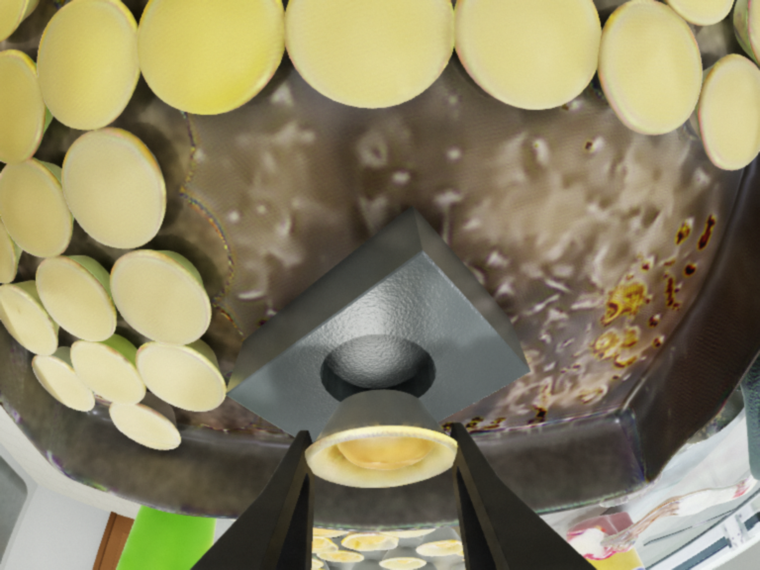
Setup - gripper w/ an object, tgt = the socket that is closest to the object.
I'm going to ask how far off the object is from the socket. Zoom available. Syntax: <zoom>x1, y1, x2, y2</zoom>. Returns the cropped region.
<zoom>260, 310, 480, 530</zoom>
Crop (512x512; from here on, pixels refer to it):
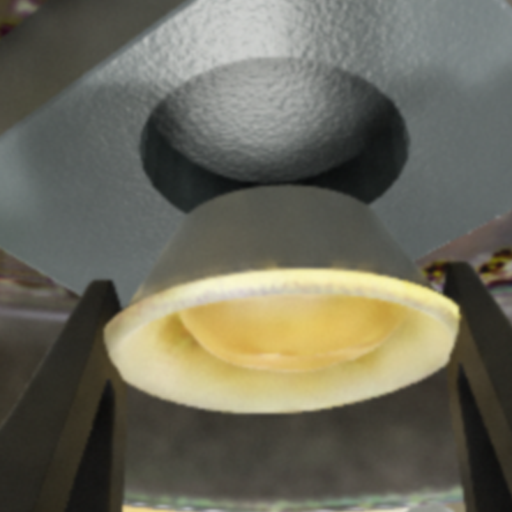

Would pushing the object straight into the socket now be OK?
Not yet. Tilt the object's tail end 9 degrees towards the camera, pivoting on its leading end. Move the object 0.06 cm left. Then slide it straight in.
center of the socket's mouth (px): (274, 156)
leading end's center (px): (279, 232)
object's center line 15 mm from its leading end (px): (282, 317)
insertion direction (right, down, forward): [-0.02, -0.57, 0.82]
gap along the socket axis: 1.70 cm
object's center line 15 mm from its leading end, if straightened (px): (281, 310)
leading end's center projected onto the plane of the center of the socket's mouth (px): (277, 155)
